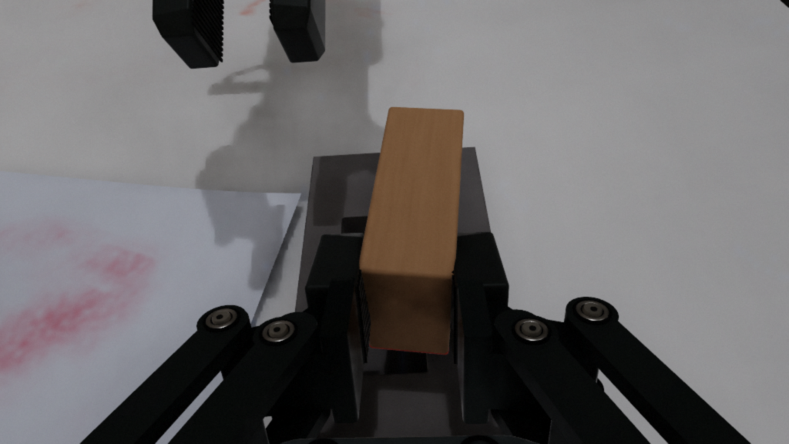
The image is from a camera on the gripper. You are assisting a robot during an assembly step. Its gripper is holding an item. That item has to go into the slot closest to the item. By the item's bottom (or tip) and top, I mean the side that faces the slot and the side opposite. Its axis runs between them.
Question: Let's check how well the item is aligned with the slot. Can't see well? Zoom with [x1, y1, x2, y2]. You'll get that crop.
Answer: [210, 54, 600, 444]
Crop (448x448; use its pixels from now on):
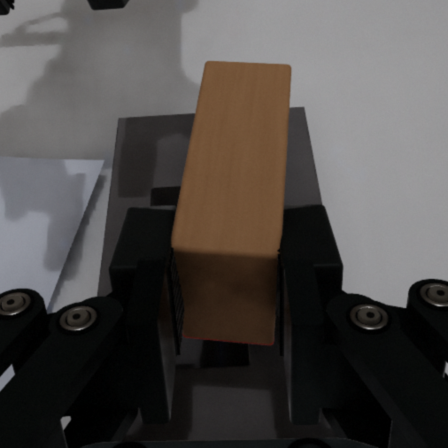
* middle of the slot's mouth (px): (194, 265)
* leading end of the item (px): (238, 243)
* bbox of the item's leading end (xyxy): [182, 161, 284, 347]
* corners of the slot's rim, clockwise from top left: (151, 187), (238, 182), (250, 365), (140, 371)
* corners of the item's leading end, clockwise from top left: (210, 161), (284, 165), (273, 347), (182, 339)
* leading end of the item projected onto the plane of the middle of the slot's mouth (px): (240, 279)
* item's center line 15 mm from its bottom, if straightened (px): (236, 195)
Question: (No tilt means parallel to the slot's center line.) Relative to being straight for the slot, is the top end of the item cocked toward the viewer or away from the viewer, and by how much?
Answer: Toward the viewer, 2°
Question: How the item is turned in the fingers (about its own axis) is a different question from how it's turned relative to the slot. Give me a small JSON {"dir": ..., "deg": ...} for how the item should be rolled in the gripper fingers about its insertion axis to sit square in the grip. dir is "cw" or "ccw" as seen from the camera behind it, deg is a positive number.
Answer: {"dir": "ccw", "deg": 6}
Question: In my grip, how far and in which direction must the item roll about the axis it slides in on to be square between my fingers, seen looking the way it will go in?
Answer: 6° counterclockwise
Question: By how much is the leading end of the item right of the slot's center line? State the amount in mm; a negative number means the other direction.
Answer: +9.8
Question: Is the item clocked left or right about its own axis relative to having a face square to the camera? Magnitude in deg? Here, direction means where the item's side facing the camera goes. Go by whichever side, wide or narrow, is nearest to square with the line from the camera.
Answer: 6° left
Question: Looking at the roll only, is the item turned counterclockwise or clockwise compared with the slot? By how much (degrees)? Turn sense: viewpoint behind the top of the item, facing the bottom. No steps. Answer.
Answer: 8° clockwise
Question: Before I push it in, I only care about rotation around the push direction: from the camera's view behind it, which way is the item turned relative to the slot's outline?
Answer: Clockwise
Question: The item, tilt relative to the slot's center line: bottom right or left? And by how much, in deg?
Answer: 1° left
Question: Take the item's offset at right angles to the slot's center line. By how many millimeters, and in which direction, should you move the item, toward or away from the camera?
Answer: 4.9 mm away from the camera
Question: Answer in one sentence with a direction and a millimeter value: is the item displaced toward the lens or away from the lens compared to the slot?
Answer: It is displaced 4.9 mm toward the lens.
